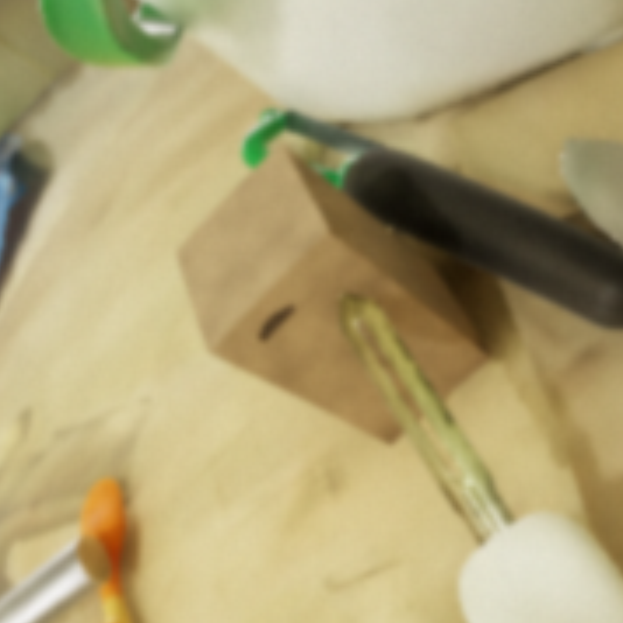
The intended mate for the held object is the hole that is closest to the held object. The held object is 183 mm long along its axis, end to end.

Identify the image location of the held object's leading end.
[341, 294]
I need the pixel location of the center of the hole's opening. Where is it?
[274, 322]
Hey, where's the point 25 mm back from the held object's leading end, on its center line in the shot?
[392, 372]
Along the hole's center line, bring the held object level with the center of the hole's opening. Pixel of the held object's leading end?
[336, 285]
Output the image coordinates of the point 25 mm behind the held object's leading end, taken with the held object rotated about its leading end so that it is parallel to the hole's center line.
[378, 363]
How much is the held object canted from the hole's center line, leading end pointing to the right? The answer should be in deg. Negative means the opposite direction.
-4
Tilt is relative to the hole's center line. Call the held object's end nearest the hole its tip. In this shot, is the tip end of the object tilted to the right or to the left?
It's tilted to the left.
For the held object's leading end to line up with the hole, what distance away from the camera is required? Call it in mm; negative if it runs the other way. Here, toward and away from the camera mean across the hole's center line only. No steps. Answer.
1.0
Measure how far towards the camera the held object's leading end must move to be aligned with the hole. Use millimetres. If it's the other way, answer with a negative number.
-1.0
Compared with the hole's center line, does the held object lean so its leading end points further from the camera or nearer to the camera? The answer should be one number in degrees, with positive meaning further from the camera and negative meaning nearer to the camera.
-11
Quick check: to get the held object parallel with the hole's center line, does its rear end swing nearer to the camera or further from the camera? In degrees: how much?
11° nearer
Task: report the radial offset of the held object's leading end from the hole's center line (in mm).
15.5
